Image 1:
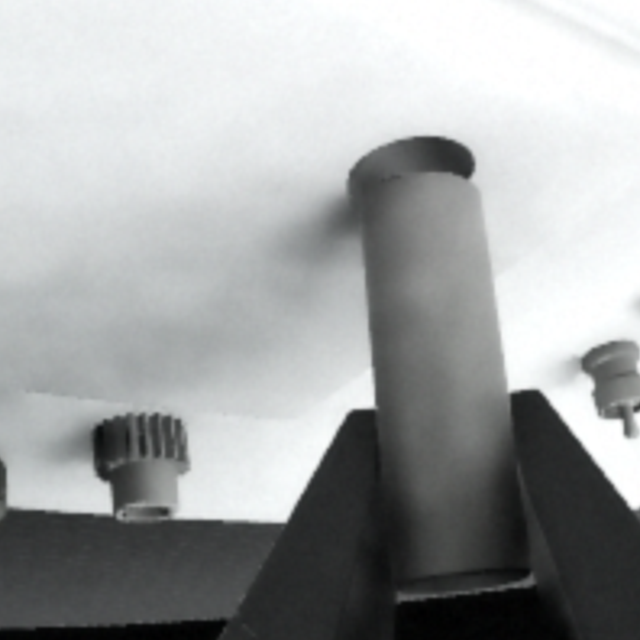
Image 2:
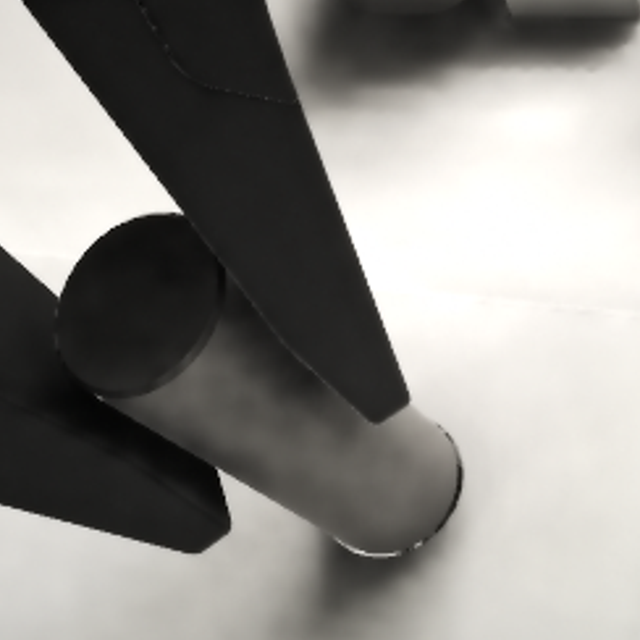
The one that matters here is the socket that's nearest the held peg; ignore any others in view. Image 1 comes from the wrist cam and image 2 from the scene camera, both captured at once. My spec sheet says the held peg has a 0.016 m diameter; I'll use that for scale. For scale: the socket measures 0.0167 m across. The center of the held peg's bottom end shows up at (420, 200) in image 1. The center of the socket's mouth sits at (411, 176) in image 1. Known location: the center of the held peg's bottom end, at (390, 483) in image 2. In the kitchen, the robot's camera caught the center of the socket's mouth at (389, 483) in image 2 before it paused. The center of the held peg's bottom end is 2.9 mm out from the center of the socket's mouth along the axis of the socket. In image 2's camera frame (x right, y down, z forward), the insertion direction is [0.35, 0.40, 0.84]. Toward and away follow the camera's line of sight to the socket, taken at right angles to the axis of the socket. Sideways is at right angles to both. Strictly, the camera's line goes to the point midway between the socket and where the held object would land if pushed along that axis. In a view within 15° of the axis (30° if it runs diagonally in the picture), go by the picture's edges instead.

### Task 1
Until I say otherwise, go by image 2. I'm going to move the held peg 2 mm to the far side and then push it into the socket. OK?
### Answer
Not yet. Tilt the held peg's rear end 6° right, pivoting on its leading end. Then make that move, and push it straight in.
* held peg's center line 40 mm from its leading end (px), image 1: (454, 505)
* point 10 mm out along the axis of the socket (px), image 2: (355, 447)
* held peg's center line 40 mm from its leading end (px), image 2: (196, 344)
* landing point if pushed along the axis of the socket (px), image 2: (399, 493)
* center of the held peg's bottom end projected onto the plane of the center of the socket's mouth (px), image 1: (416, 182)
